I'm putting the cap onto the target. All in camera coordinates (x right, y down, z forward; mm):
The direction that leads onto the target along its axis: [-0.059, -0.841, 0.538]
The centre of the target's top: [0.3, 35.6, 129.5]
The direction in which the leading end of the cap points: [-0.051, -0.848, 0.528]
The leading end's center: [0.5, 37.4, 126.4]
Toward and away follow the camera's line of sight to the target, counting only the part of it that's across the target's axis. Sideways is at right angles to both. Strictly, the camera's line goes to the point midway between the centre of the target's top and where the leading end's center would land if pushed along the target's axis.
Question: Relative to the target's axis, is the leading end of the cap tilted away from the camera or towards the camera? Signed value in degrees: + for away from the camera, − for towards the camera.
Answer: -1
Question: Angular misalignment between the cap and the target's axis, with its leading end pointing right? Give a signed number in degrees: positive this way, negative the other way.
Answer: 0
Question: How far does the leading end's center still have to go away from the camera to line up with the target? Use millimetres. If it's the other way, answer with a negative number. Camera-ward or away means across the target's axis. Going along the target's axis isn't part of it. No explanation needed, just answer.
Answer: 1.7
